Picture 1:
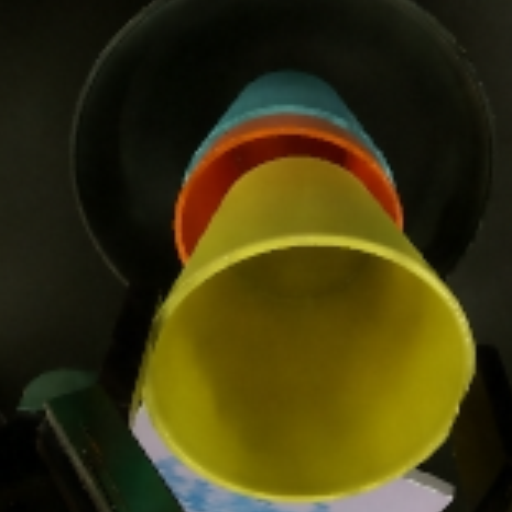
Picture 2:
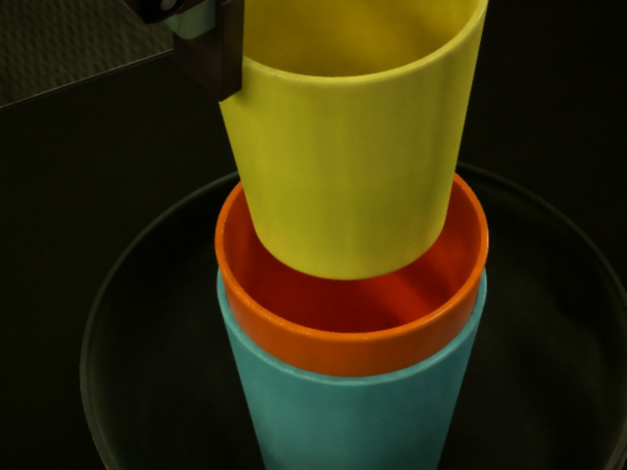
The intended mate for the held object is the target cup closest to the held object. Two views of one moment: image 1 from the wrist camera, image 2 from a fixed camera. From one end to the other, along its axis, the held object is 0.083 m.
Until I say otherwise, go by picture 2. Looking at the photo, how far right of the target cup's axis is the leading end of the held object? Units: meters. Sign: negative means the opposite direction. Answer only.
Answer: -0.0008
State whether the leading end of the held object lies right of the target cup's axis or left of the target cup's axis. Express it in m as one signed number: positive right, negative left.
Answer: -0.0008
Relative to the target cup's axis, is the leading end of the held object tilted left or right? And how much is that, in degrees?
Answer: Right, 2°
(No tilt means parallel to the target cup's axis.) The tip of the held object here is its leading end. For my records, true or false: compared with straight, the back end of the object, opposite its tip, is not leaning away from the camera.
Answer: False
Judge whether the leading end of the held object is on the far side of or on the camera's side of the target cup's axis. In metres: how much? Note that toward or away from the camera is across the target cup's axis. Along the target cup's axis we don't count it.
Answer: Far side, 0.0043 m
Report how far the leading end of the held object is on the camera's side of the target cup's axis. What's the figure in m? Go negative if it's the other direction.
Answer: -0.0043
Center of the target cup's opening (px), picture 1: [290, 235]
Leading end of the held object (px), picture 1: [298, 232]
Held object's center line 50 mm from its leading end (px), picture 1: [305, 310]
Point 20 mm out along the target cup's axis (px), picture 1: [290, 265]
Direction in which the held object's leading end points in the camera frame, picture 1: [-0.11, -0.48, 0.87]
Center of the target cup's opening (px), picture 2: [352, 234]
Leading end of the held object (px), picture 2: [349, 215]
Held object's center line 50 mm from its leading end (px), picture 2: [343, 81]
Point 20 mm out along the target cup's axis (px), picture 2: [352, 186]
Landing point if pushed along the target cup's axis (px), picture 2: [349, 223]
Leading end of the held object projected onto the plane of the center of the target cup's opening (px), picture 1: [298, 227]
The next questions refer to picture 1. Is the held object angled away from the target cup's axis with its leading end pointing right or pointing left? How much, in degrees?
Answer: Left, 1°
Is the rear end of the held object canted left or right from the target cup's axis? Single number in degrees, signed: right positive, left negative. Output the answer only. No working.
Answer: 1
